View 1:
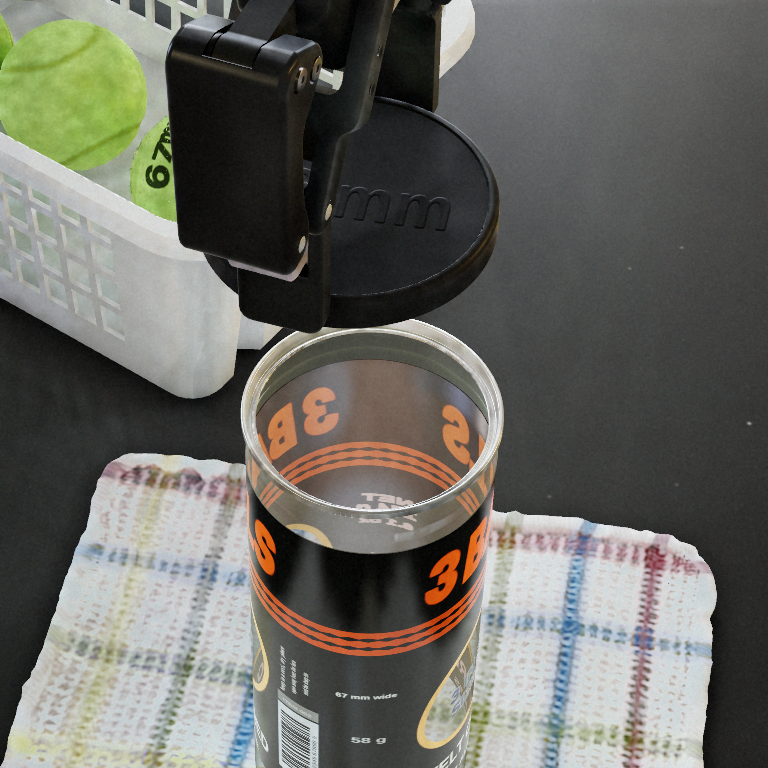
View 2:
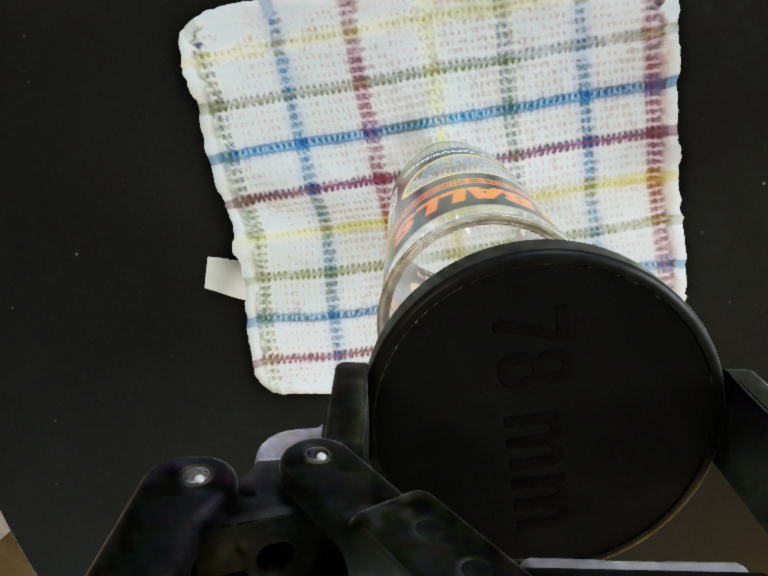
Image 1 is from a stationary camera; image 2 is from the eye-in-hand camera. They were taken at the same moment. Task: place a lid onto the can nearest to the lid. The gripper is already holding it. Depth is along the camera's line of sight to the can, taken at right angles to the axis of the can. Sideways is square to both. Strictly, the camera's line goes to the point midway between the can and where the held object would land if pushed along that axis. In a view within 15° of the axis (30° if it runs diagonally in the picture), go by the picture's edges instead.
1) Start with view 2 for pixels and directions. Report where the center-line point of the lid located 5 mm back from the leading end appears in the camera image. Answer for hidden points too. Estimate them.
[538, 416]

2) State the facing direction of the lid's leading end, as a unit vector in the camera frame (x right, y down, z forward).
[0.02, -0.32, 0.95]

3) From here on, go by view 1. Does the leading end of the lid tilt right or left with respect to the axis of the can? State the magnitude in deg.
0 deg

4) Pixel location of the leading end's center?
[347, 218]

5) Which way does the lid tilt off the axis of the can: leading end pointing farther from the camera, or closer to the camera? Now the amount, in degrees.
0 deg

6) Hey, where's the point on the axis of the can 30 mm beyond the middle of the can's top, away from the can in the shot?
[375, 338]

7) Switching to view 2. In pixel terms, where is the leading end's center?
[534, 405]

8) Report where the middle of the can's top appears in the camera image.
[490, 325]

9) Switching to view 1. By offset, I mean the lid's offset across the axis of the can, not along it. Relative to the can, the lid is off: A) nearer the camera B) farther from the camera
B

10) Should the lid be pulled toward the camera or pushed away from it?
pulled

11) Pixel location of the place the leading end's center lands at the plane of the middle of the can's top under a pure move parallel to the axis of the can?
[343, 397]

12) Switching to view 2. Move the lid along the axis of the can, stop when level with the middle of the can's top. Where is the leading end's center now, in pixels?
[495, 299]

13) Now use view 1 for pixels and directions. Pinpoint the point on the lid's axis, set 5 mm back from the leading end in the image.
[347, 204]

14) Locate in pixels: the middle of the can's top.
[372, 409]
